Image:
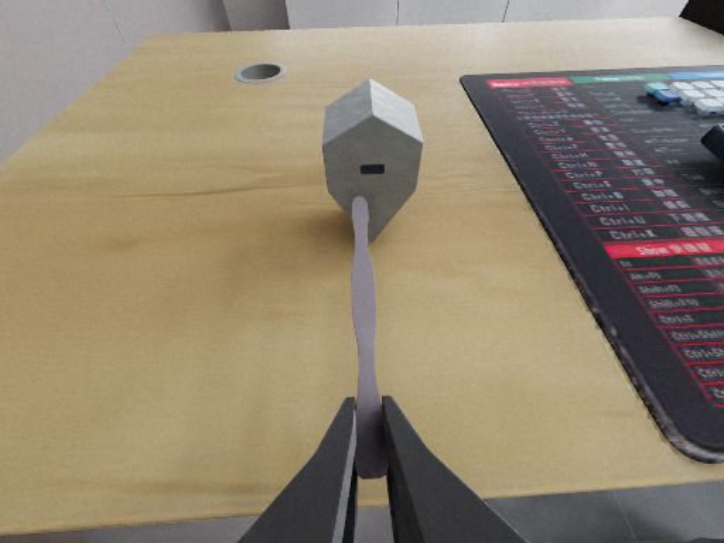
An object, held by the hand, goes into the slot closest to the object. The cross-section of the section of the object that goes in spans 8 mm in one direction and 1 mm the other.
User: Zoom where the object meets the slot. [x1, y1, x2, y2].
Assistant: [290, 130, 440, 280]
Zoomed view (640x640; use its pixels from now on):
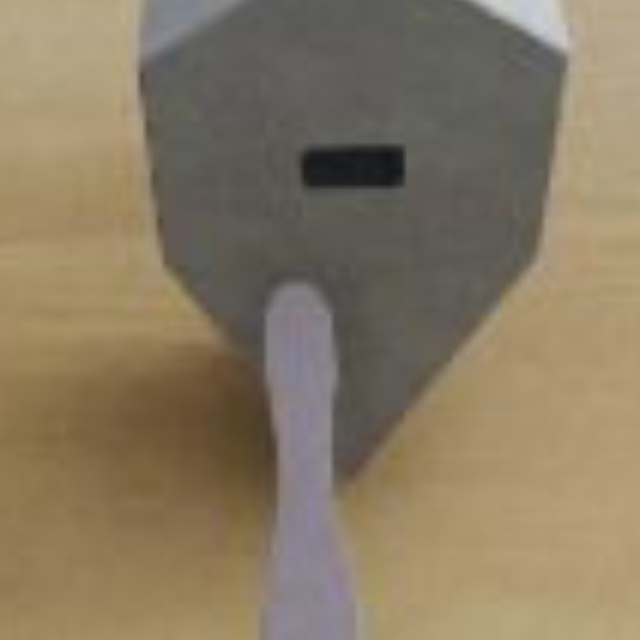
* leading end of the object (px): (295, 283)
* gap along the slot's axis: 16.6 mm
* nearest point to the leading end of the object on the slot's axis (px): (359, 252)
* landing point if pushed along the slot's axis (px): (293, 198)
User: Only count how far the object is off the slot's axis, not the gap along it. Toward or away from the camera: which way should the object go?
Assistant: Toward the camera
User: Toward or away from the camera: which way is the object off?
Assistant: Away from the camera
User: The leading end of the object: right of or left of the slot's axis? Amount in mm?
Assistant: left, 7.7 mm
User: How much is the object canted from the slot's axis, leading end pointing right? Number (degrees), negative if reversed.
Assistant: -1
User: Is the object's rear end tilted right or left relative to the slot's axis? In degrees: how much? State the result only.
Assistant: right, 1°
